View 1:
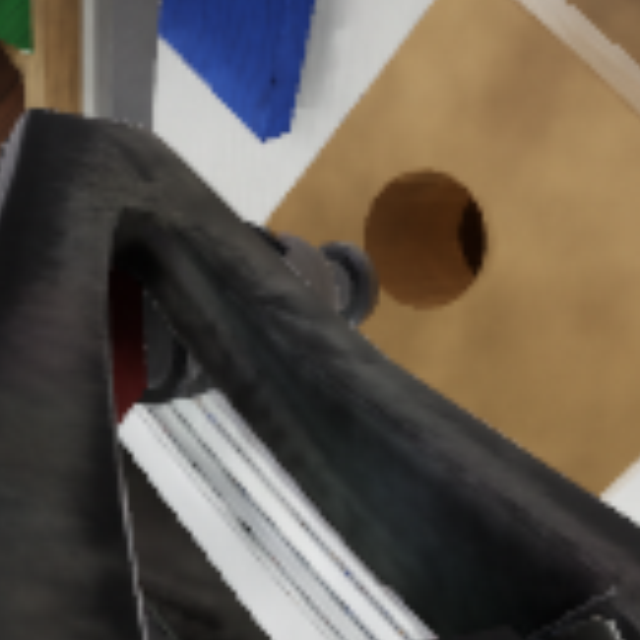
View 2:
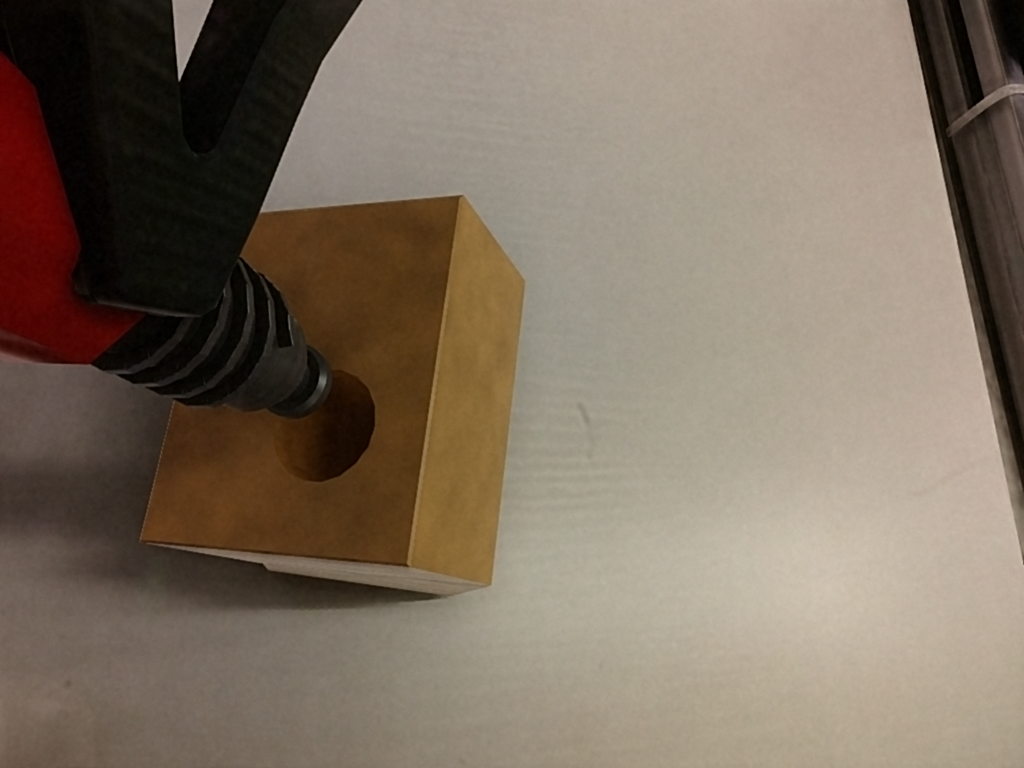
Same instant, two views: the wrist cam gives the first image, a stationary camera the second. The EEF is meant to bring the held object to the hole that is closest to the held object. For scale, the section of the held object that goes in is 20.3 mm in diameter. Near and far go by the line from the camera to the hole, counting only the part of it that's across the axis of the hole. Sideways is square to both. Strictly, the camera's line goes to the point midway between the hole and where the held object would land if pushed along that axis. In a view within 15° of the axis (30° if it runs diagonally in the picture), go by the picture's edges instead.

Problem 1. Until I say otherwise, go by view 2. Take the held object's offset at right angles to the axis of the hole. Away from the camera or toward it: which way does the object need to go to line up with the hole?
away
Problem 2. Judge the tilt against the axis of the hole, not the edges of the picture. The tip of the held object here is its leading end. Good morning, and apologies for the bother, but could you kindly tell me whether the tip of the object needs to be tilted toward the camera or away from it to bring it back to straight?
Toward
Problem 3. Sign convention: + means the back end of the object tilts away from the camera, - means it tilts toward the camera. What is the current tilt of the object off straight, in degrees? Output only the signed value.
-5
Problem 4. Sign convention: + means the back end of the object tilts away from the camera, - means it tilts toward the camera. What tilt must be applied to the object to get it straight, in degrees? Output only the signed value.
+5
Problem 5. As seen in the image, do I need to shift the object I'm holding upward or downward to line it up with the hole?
downward
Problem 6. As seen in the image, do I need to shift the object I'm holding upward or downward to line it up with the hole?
downward
